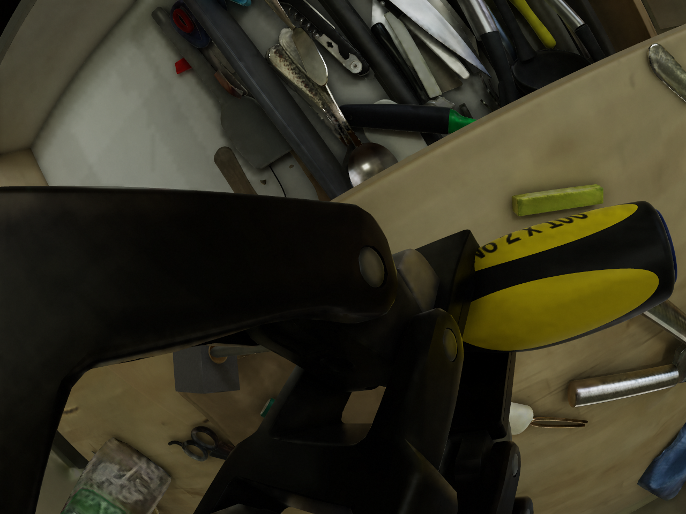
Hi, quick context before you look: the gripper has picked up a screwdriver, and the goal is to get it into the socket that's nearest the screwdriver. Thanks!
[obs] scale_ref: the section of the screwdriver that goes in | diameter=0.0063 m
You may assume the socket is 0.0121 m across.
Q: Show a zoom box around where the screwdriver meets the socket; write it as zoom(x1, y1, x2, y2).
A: zoom(150, 300, 250, 400)
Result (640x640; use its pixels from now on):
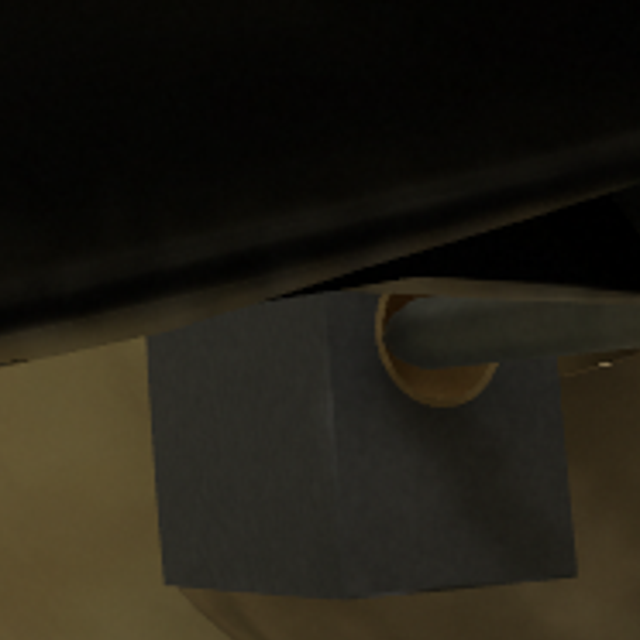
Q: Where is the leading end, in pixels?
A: (389, 338)
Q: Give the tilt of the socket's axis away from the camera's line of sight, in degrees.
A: 34°
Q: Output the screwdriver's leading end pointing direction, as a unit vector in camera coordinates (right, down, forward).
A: [-0.73, 0.28, 0.62]
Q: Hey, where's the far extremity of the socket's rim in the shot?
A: (493, 326)
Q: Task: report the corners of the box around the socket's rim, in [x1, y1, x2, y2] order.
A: [382, 266, 494, 398]
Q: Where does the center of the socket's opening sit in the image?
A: (439, 332)
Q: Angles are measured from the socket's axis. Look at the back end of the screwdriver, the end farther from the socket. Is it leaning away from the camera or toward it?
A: Toward it
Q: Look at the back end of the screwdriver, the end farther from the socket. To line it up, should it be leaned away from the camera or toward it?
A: Away
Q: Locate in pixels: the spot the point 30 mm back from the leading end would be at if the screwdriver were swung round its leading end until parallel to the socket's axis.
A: (593, 315)
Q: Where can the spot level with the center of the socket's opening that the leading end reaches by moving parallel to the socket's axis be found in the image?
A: (380, 339)
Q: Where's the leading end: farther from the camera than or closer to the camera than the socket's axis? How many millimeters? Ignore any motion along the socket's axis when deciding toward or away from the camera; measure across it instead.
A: Closer, 6.5 mm
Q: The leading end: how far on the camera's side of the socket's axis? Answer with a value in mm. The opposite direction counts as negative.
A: 6.5
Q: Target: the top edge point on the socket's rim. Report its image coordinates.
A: (430, 265)
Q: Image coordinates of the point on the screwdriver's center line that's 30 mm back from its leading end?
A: (558, 316)
